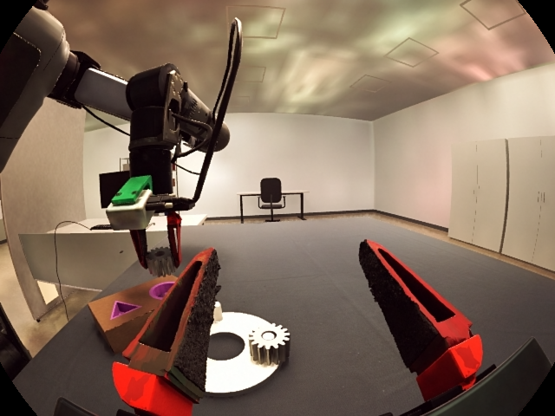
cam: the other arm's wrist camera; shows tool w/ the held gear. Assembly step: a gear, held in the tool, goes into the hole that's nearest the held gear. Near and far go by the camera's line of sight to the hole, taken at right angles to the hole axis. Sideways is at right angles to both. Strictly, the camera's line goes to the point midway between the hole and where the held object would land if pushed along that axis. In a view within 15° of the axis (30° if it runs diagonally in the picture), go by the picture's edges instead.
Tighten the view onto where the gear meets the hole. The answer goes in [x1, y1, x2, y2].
[120, 210, 220, 310]
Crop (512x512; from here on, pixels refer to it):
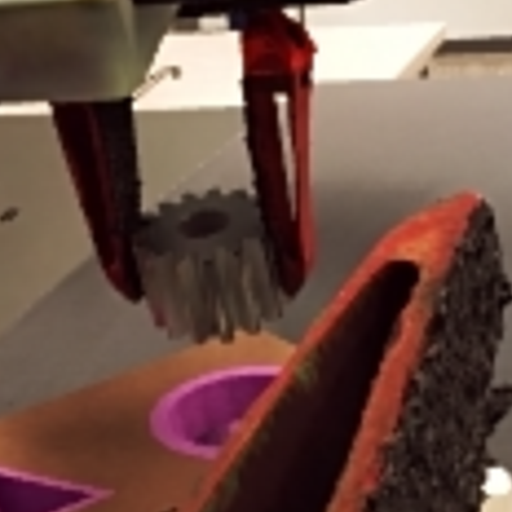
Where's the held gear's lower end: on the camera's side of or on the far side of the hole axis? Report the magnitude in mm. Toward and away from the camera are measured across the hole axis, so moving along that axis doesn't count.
Hard to tell from this view: probably between 2 mm to the camera's side and 10 mm to the far side. A closer look or another angle would help.
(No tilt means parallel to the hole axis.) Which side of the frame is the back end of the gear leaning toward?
Left
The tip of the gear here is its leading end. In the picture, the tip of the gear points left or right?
right
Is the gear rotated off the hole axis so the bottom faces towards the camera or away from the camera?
away
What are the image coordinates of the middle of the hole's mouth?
x=242, y=408
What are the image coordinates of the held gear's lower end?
x=222, y=302
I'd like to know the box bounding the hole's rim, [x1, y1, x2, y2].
[167, 373, 318, 447]
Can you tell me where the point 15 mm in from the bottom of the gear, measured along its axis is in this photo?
x=211, y=256
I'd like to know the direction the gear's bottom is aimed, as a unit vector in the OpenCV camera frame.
[-0.02, 0.95, 0.31]
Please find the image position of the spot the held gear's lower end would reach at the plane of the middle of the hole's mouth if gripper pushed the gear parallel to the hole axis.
x=244, y=408
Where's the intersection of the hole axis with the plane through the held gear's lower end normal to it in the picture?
x=221, y=302
